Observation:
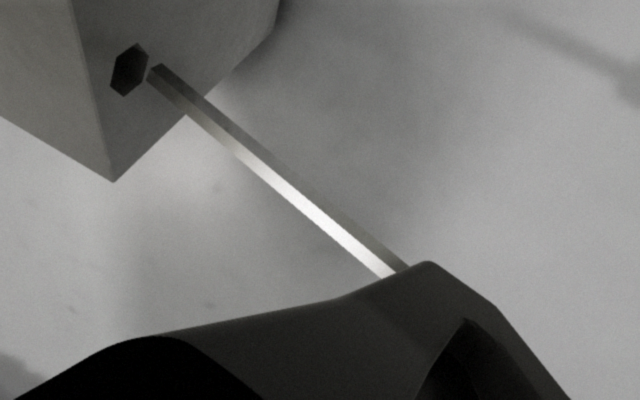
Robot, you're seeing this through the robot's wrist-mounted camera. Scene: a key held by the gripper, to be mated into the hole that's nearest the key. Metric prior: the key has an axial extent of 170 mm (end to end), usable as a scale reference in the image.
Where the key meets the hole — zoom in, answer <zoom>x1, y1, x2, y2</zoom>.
<zoom>80, 0, 330, 250</zoom>
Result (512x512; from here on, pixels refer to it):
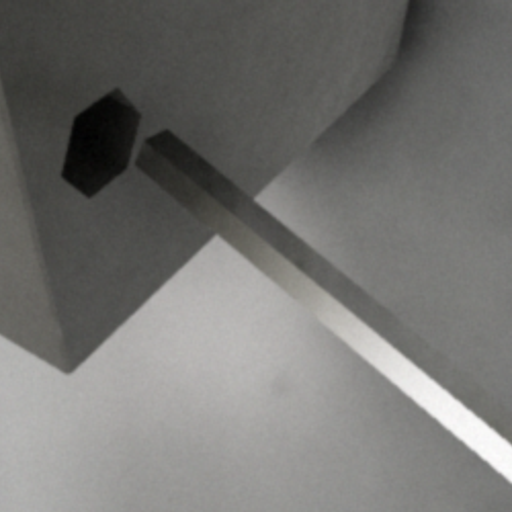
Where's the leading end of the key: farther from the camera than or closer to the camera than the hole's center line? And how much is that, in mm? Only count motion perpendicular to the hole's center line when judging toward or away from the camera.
2.3 mm farther
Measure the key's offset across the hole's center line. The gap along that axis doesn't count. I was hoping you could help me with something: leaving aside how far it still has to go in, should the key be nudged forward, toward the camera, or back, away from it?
forward
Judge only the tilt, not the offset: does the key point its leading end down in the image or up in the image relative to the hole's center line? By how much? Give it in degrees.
8° up
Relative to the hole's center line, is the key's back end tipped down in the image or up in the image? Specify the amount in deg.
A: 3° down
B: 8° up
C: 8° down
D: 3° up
C
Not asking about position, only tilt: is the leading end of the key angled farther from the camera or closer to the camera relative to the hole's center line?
Farther
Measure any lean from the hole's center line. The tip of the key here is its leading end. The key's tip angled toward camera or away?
away
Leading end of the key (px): [157, 153]
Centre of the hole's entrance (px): [102, 144]
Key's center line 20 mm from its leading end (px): [313, 283]
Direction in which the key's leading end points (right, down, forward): [-0.76, -0.63, 0.18]
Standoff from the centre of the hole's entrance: 3.6 mm
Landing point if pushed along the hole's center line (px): [124, 133]
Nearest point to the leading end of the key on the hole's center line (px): [136, 164]
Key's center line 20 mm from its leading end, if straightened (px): [343, 262]
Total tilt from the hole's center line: 13°
